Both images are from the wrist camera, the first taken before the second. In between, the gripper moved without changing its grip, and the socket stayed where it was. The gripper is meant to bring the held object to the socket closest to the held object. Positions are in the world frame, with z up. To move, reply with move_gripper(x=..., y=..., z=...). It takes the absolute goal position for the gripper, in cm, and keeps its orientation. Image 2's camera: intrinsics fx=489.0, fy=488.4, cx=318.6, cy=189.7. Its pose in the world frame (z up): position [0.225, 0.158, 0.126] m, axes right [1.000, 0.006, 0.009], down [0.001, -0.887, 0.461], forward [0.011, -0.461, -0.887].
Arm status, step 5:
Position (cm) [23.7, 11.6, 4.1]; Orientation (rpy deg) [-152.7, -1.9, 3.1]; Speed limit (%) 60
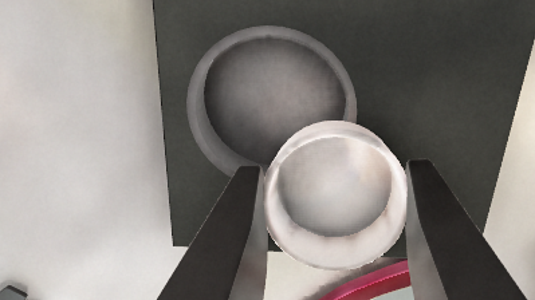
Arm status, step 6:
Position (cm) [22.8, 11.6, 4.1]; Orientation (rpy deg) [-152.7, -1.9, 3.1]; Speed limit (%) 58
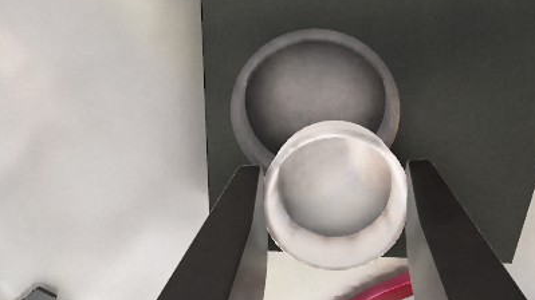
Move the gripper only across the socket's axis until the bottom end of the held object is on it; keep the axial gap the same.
move_gripper(x=22.4, y=12.9, z=4.1)
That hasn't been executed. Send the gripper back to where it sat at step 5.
move_gripper(x=23.7, y=11.6, z=4.1)
